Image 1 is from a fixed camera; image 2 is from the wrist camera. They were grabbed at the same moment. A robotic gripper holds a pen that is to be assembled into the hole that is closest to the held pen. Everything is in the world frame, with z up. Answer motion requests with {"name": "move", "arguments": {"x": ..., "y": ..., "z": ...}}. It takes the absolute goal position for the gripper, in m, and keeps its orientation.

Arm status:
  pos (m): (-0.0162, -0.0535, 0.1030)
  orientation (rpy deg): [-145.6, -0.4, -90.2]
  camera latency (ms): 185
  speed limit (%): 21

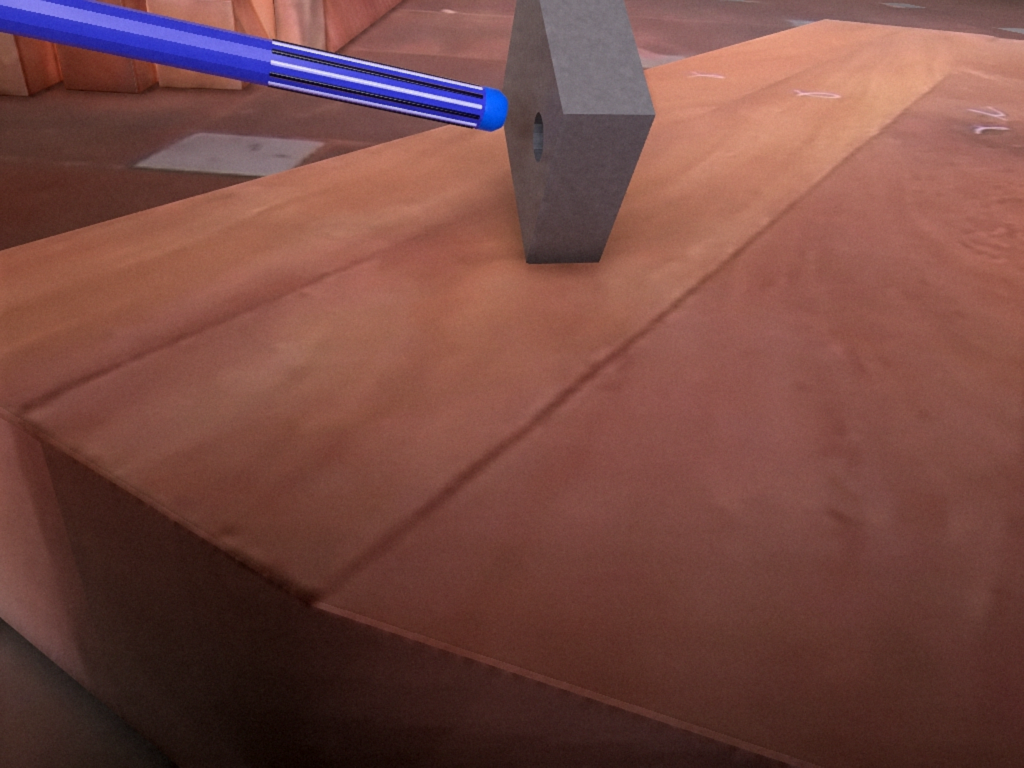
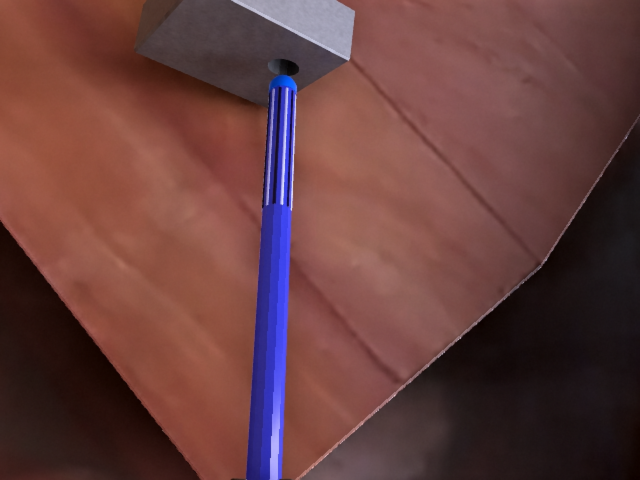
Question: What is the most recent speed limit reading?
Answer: 21%
